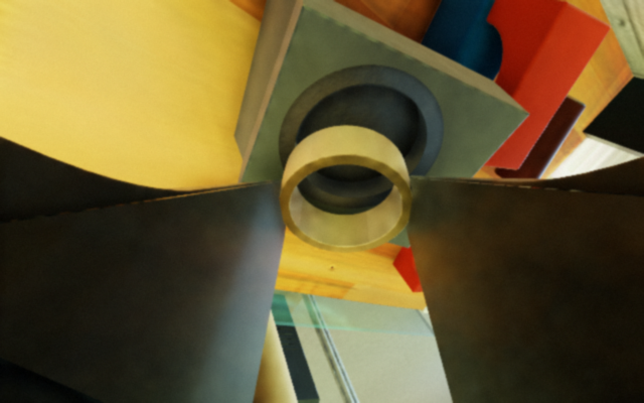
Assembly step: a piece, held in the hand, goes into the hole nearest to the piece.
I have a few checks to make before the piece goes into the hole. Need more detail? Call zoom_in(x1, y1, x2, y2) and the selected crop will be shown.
zoom_in(220, 0, 530, 310)
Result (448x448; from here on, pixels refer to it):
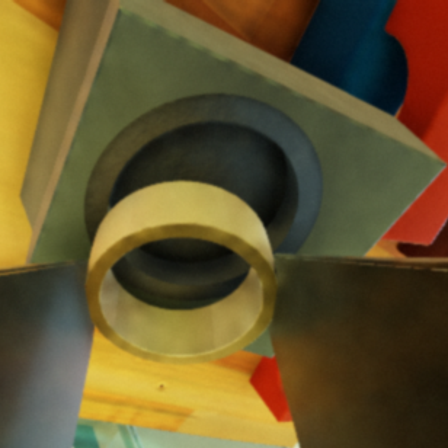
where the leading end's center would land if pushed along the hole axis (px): (178, 250)

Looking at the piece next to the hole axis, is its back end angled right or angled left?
left
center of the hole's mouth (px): (203, 214)
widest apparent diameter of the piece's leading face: 175 px
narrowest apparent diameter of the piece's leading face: 139 px
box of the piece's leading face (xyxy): [93, 180, 268, 319]
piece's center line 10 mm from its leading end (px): (180, 287)
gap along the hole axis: 3.0 mm
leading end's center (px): (180, 258)
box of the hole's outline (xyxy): [108, 121, 298, 285]
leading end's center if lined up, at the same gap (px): (205, 221)
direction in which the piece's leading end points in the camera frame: [0.05, -0.67, 0.74]
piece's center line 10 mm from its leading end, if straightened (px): (185, 287)

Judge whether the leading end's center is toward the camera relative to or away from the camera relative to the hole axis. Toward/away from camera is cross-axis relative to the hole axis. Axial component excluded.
away

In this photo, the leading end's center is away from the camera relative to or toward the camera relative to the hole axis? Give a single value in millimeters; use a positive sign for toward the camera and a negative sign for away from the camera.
-8.3
